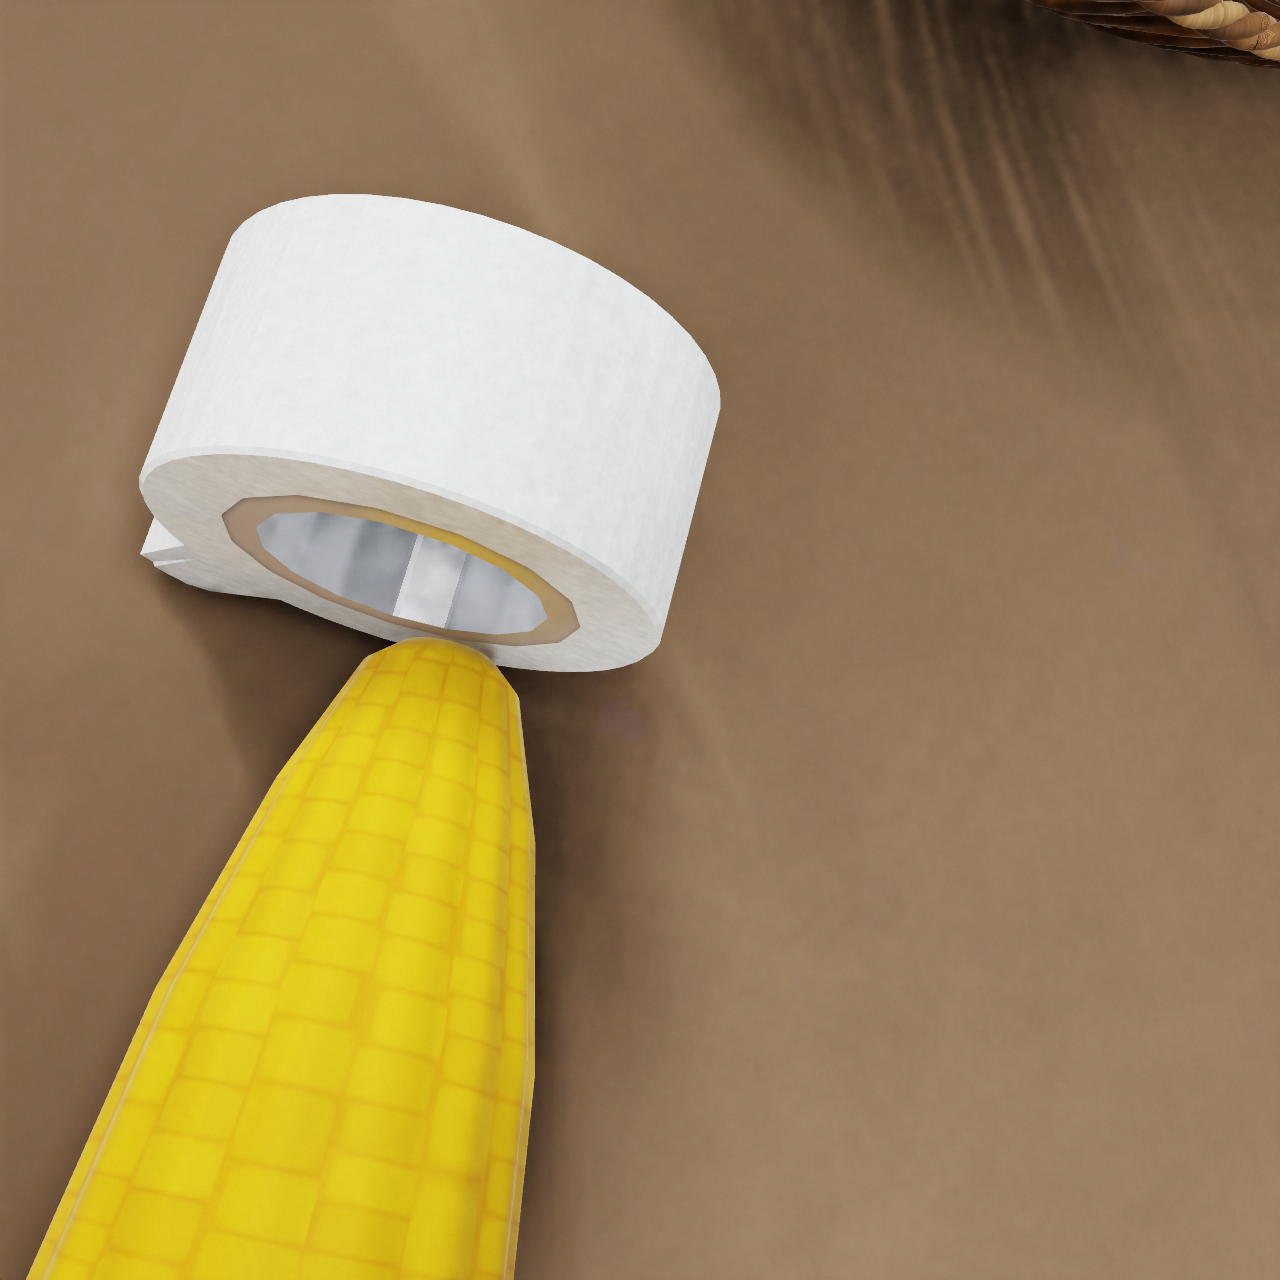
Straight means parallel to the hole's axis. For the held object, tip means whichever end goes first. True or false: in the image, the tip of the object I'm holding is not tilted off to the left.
False

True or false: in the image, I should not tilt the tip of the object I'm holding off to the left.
True

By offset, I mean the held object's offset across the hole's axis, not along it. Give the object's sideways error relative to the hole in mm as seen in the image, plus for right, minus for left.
+7 mm

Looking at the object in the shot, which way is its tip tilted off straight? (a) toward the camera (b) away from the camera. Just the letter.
b

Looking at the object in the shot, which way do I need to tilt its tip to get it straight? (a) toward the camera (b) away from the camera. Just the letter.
a

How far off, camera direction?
16 mm too far from the camera.
